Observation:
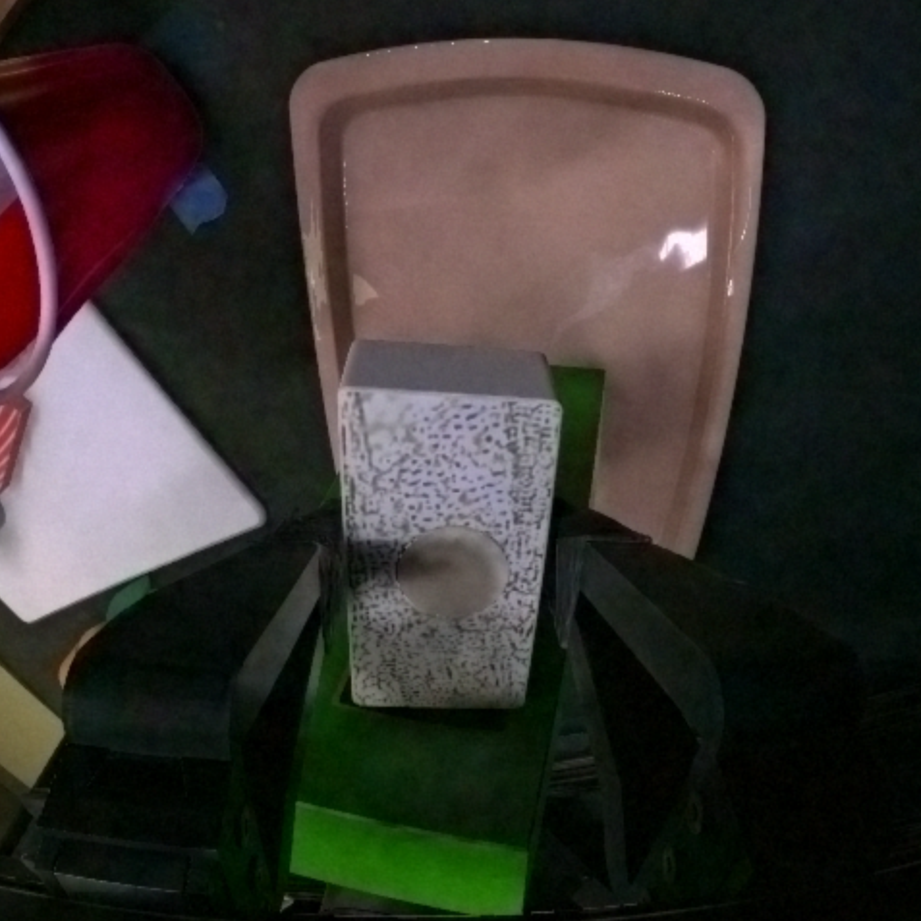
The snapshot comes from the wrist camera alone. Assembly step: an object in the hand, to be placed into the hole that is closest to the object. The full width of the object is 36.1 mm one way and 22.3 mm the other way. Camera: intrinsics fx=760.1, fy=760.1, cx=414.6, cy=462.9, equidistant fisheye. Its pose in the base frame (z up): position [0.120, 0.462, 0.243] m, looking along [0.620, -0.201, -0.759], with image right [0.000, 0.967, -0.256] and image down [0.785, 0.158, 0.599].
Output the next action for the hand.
Tilt the object's tail end 6 degrees left and 7 degrees closer to the camera, pivoting on its leading end. Turn it 14 degrees clockwise, as seen from its tail end. Move the object 1.7 mm left and 0.7 mm farther from the camera. Then push it straight in.
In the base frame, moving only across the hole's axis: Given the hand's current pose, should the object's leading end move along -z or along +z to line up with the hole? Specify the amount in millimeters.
0.1 mm -z
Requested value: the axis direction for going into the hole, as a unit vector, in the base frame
[1.00, 0.08, 0.00]
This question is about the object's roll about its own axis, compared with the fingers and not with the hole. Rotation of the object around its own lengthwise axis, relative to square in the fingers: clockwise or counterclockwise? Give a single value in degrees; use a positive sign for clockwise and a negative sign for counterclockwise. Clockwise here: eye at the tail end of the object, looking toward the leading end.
2
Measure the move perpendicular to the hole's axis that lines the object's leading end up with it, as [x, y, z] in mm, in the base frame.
[0.2, -1.8, -0.1]
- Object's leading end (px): x=438, y=672
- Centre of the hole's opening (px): x=431, y=678
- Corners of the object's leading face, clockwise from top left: x=361, y=637, x=516, y=640, x=523, y=709, x=352, y=706
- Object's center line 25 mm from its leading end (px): x=442, y=585
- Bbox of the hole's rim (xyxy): [336, 627, 522, 734]
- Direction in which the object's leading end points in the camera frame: [-0.01, 0.86, 0.50]
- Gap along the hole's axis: 2.9 mm
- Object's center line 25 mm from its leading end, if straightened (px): x=431, y=596
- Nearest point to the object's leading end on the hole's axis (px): x=430, y=671
